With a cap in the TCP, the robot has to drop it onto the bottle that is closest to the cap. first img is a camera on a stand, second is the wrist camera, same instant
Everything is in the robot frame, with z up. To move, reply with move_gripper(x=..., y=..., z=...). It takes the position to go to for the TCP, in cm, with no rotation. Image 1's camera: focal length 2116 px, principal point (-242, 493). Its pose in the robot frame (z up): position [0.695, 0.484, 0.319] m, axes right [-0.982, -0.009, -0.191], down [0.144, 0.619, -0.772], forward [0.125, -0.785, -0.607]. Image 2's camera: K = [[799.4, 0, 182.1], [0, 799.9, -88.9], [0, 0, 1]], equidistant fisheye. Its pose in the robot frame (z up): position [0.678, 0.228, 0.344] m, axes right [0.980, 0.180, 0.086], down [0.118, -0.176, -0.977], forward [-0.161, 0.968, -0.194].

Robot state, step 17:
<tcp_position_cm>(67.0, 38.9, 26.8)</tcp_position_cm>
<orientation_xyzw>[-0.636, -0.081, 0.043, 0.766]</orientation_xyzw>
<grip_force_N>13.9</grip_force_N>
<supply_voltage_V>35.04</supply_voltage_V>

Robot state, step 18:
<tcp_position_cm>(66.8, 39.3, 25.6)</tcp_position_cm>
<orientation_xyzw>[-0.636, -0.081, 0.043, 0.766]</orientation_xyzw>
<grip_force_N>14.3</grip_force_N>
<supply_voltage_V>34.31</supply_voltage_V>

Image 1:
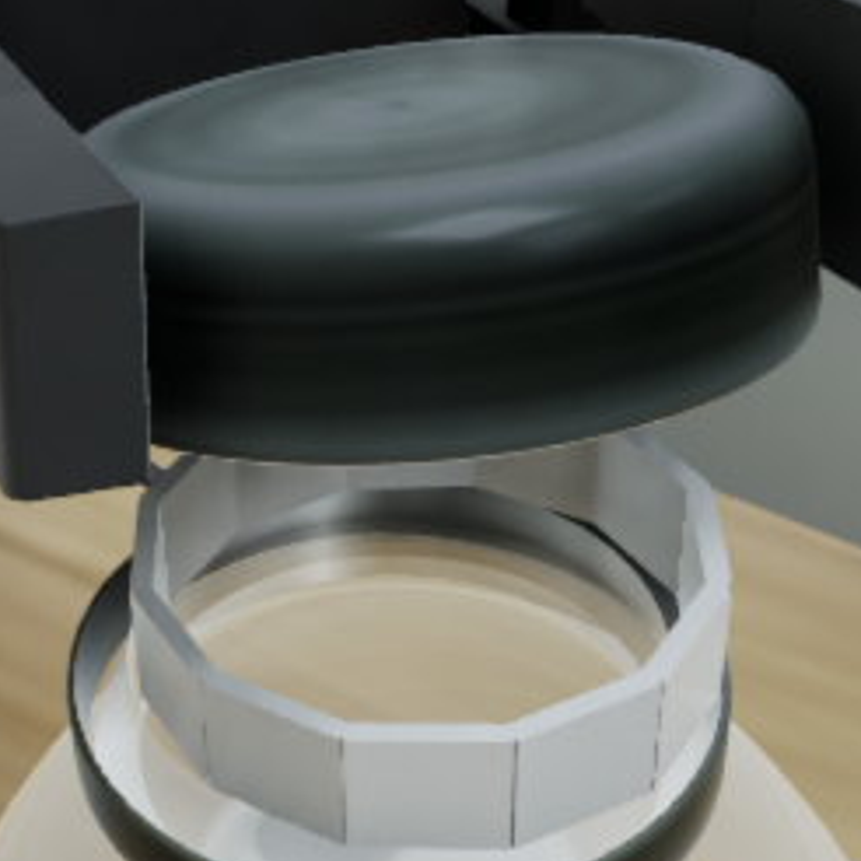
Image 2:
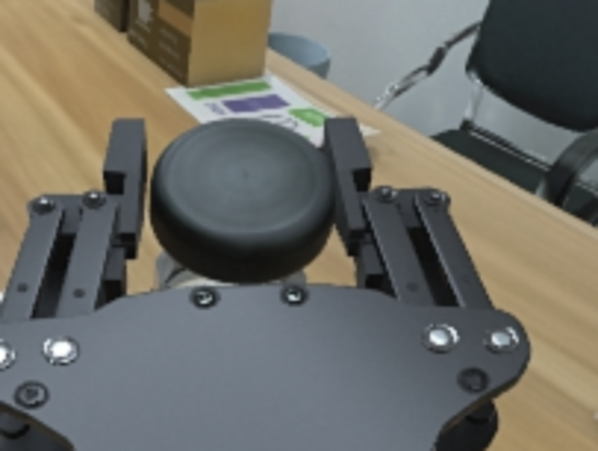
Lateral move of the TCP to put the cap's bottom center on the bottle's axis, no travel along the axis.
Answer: move_gripper(x=66.8, y=39.2, z=25.6)
